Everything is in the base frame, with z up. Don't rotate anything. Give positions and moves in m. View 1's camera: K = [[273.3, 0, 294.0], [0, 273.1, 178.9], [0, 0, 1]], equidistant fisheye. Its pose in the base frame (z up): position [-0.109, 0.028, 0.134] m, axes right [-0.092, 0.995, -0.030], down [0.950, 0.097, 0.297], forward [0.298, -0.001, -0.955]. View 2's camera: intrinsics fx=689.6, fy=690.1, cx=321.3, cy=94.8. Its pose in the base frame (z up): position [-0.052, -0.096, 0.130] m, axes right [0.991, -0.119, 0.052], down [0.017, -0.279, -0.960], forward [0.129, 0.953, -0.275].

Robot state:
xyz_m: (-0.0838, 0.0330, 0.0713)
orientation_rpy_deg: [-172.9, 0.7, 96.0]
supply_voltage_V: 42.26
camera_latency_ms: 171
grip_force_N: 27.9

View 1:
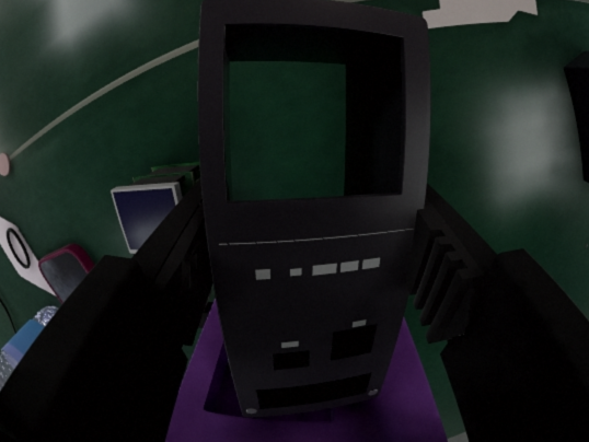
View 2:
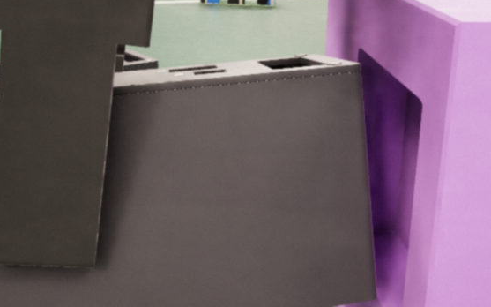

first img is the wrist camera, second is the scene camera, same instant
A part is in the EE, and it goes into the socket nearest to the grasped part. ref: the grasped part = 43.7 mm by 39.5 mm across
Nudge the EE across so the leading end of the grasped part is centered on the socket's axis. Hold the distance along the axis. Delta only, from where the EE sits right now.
(0.0008, -0.0092, -0.0002)
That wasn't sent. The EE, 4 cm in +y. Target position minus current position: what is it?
(0.0000, 0.0400, 0.0000)
